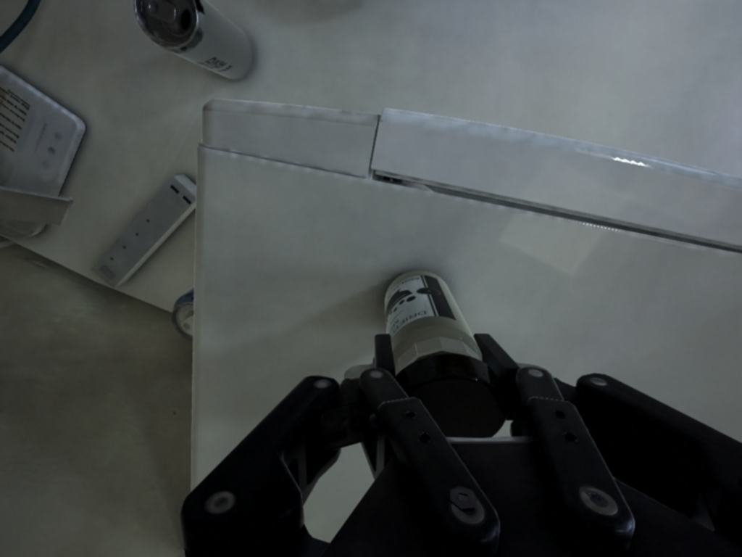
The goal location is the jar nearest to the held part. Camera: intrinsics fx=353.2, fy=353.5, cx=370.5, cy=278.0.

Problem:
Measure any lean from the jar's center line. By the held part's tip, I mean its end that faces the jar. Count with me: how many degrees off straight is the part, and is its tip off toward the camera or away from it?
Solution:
10.4 degrees, toward the camera.
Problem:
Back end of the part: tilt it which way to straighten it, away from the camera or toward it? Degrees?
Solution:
Toward the camera, 10.4°
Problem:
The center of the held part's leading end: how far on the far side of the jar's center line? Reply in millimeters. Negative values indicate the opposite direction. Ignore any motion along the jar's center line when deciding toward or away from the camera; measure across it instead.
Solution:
-0.4
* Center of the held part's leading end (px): (442, 394)
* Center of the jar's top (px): (441, 388)
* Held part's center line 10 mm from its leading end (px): (447, 415)
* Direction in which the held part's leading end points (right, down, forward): [-0.01, -0.52, 0.85]
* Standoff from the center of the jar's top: 4.2 mm
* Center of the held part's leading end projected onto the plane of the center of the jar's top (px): (440, 387)
